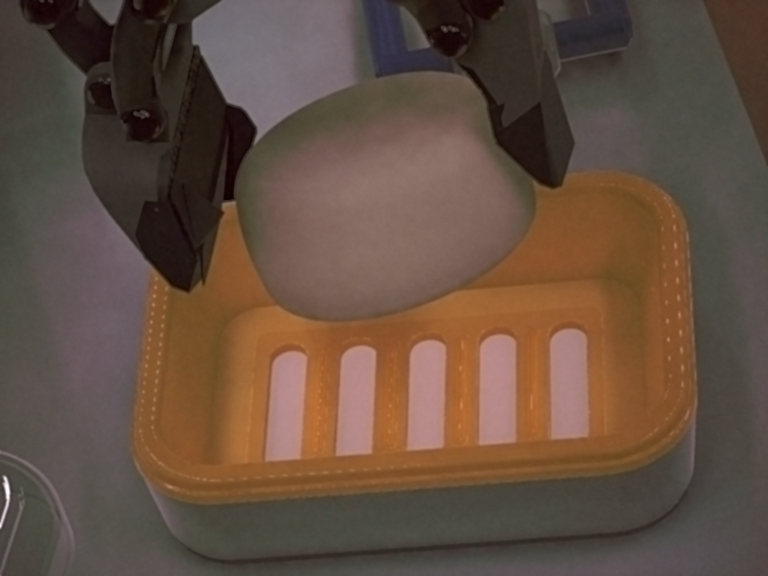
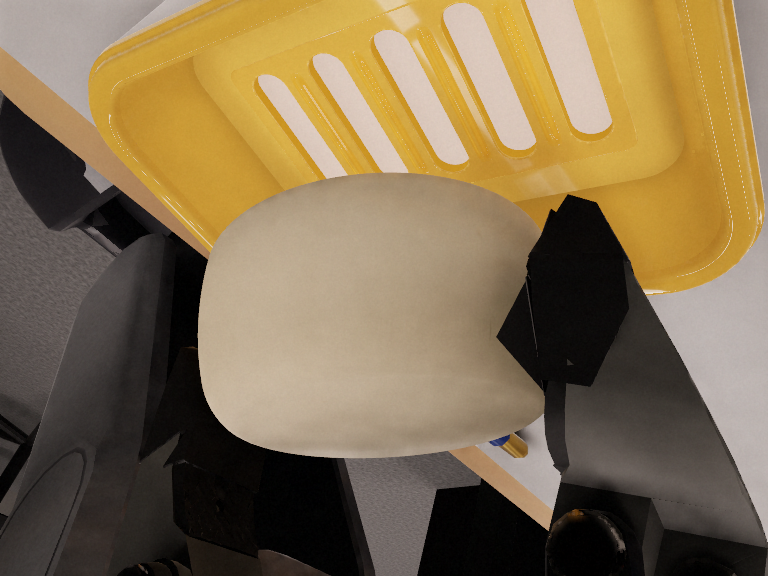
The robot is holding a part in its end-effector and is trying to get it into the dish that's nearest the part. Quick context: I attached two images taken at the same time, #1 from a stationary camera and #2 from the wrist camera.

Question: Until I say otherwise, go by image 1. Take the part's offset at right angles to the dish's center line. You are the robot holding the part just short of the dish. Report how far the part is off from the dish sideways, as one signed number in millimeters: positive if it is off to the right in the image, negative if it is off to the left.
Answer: +1.9 mm
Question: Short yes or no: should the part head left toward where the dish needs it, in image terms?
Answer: Yes
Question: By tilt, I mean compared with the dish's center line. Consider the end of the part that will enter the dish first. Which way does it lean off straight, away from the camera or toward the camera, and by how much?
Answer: Toward the camera, 19°
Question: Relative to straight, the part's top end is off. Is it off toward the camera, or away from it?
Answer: away
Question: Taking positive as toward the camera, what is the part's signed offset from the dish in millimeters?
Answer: -4.2 mm
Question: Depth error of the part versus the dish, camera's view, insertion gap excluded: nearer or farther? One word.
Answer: farther
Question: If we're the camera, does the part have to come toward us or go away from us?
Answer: toward us
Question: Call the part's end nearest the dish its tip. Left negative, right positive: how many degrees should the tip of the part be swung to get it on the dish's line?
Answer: -8°
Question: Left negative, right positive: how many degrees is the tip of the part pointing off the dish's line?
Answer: 8°
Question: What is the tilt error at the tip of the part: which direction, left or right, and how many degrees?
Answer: Right, 8°
